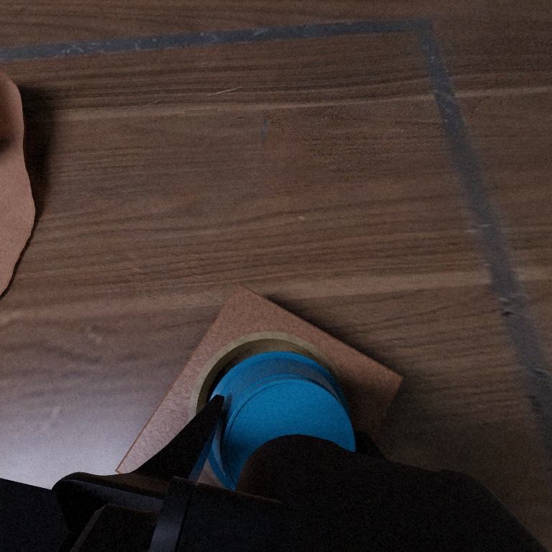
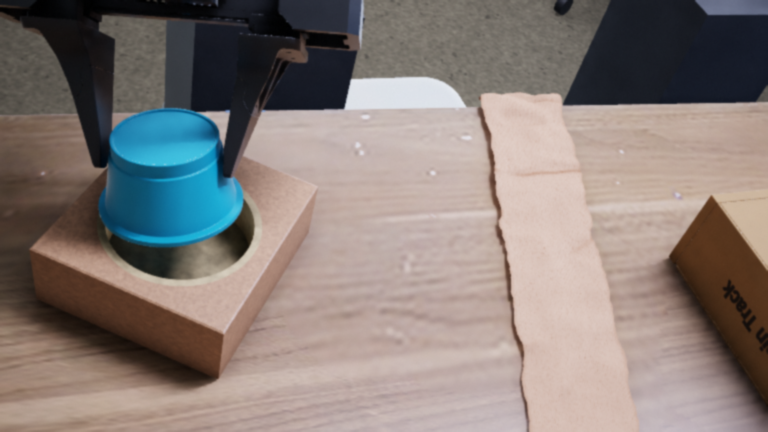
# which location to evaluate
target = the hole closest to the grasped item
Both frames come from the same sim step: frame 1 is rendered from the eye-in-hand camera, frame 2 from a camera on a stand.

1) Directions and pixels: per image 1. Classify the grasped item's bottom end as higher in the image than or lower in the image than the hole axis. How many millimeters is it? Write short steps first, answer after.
Leading end at (278, 426), hole at (268, 410)
Gap along the axis ≈ 8.0 mm
Pushed straight in, it lands at (278, 425)
Its miss has a component of 14.7 px down in the image
Scale that way ≈ 1.99 px/mm
Offset = 14.7 / 1.99 = 7.4 mm
=> 7.4 mm lower
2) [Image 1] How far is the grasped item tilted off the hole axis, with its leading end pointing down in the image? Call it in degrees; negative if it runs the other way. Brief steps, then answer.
Leading end at (278, 426)
10 mm back along its center line: (280, 430)
If it were straight, that would be at (278, 426)
The difference has a component of 3.8 px down in the image
At about 2.21 px/mm, that's 3.8 / 2.21 = 1.7 mm
Its back end leans asin(1.7 / 10) = 10° that way, so its leading end points up in the image
=> -10
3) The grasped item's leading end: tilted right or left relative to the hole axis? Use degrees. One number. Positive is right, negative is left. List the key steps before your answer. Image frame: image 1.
Leading end at (278, 426)
10 mm back along its center line: (280, 430)
If it were straight, that would be at (278, 426)
The difference has a component of 2.2 px right
At about 2.05 px/mm, that's 2.2 / 2.05 = 1.1 mm
Its back end leans asin(1.1 / 10) = 6° that way, so its leading end points left
=> -6
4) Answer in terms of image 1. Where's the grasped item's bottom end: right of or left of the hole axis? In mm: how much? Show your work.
Leading end at (278, 426), hole at (268, 410)
Gap along the axis ≈ 8.0 mm
Pushed straight in, it lands at (278, 425)
Its miss has a component of 9.2 px right
Scale that way ≈ 1.86 px/mm
Offset = 9.2 / 1.86 = 4.9 mm
=> 4.9 mm right
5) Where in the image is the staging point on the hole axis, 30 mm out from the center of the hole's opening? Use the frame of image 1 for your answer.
(267, 410)
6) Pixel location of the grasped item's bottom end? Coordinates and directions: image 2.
(172, 202)
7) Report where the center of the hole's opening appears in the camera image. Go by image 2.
(181, 222)
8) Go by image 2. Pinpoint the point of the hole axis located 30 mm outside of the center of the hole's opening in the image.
(183, 183)
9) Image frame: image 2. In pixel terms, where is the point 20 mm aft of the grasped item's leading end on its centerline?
(169, 171)
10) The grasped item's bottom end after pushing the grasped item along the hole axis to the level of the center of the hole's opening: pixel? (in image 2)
(171, 212)
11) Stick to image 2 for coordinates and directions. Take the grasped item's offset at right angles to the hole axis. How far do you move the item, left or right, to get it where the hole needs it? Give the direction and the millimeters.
5.3 mm right
